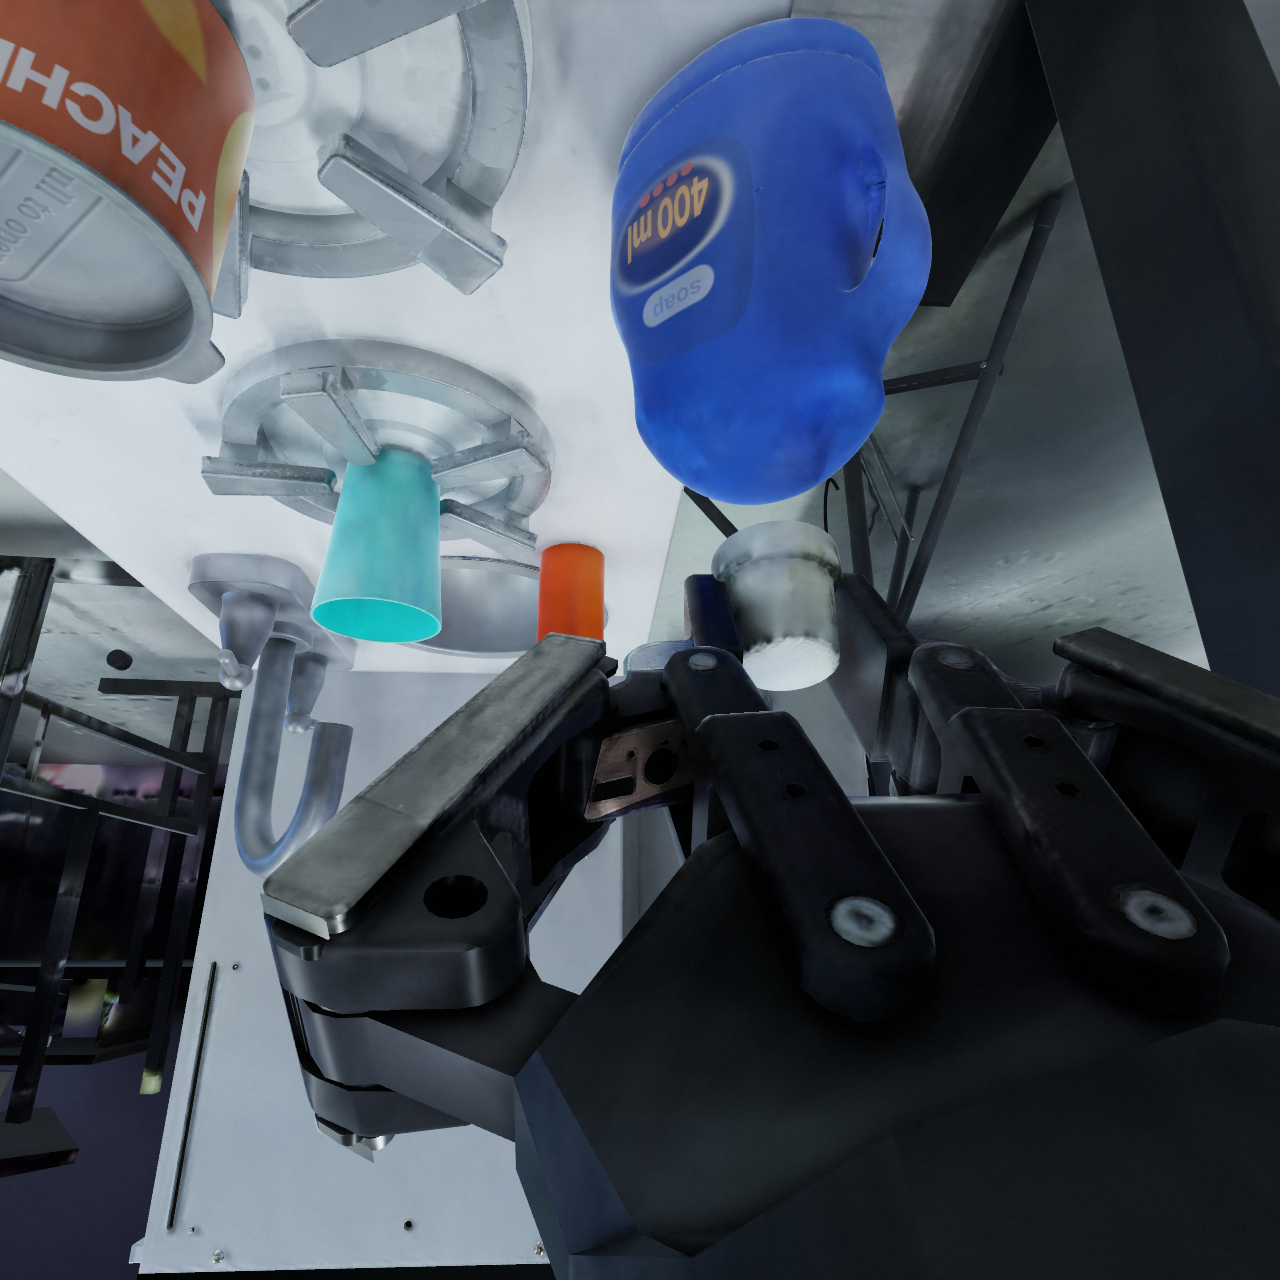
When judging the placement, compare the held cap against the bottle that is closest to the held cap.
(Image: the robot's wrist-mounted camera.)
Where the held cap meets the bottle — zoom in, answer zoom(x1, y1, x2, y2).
zoom(580, 400, 940, 760)
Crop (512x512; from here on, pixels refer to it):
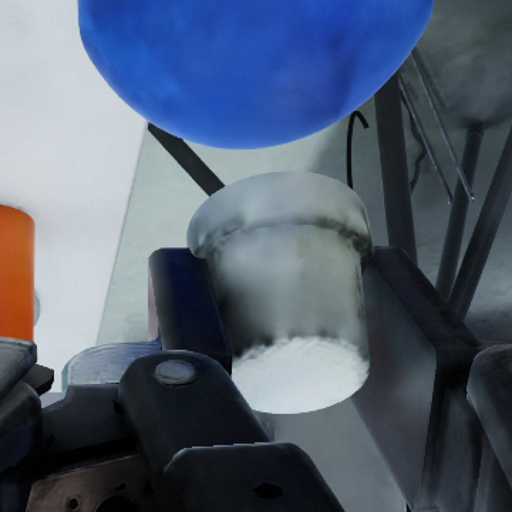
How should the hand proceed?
Swing the held cap's back end 3° left and 13° away from the camera, pivoting on its leading end. Then push it straight on.
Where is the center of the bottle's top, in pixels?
(271, 126)
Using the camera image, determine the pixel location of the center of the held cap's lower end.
(276, 229)
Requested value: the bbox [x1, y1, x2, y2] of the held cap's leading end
[186, 169, 366, 282]
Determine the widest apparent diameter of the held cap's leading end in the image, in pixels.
182 px
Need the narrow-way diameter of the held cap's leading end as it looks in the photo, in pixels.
111 px
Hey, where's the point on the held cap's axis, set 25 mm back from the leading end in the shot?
(295, 379)
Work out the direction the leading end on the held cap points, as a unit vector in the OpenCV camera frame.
[-0.01, -0.83, 0.55]
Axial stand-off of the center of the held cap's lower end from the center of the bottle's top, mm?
17.6 mm
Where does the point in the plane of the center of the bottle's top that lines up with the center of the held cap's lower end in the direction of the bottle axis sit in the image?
(269, 121)
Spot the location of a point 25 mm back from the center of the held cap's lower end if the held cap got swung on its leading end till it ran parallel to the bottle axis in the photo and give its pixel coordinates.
(287, 397)
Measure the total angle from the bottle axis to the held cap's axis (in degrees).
13°
